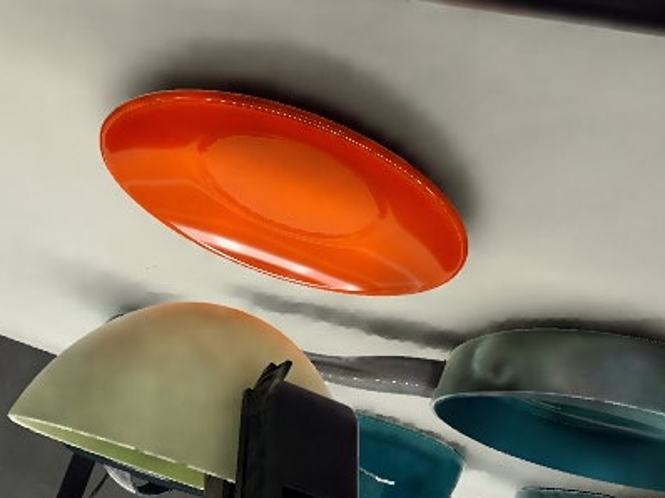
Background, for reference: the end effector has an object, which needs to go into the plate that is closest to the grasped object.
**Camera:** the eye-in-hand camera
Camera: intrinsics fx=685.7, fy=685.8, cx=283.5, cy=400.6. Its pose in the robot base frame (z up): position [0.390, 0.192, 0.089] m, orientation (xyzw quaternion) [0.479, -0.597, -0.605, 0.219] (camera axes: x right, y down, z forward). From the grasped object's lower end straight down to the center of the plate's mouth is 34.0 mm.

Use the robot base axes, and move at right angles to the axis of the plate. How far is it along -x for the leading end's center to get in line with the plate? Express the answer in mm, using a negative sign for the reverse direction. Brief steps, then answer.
Move right ≈ 2.8 mm, along [-0.60, -0.80, 0.00]
Move to the far side ≈ 10.2 mm, along [-0.80, 0.60, 0.00]
x: 2.8 × -0.6 + 10.2 × -0.8 = -9.8 mm
Final answer: 9.8
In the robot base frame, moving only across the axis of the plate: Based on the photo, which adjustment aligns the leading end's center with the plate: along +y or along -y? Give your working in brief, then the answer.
Move right ≈ 2.8 mm, along [-0.60, -0.80, 0.00]
Move to the far side ≈ 10.2 mm, along [-0.80, 0.60, 0.00]
y: 2.8 × -0.8 + 10.2 × 0.6 = 3.9 mm
Final answer: +y
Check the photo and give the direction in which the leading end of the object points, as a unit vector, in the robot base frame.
[-0.01, 0.02, -1.00]
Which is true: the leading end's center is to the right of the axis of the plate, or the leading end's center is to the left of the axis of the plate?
left
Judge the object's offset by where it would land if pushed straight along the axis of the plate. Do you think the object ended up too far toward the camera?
Yes
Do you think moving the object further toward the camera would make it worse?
Yes
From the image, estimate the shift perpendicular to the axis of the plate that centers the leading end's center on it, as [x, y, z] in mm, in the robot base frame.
[-9.8, 3.8, 0.0]
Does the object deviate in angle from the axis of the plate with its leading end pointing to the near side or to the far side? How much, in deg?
1° to the far side
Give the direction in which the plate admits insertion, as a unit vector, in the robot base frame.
[0.00, 0.00, -1.00]
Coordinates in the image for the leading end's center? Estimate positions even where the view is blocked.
[237, 320]
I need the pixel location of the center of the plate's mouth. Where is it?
[286, 217]
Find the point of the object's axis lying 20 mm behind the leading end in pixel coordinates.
[211, 395]
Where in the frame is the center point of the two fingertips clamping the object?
[284, 415]
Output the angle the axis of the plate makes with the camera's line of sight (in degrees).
66
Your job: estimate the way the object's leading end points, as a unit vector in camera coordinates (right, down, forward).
[0.30, -0.93, 0.19]
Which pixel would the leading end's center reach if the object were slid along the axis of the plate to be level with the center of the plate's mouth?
[281, 198]
